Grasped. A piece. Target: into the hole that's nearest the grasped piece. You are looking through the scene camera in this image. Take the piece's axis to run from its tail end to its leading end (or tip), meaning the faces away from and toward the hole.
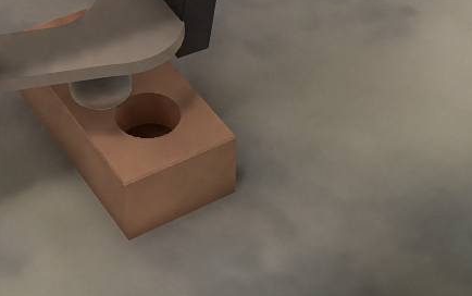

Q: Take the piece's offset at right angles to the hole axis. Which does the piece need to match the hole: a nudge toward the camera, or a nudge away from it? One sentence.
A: It needs a nudge away from the camera.
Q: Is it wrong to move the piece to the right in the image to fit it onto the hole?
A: No
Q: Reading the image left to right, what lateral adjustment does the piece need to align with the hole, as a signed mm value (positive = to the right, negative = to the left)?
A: +9.0 mm
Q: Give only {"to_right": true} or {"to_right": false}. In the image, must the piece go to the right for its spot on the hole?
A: {"to_right": true}
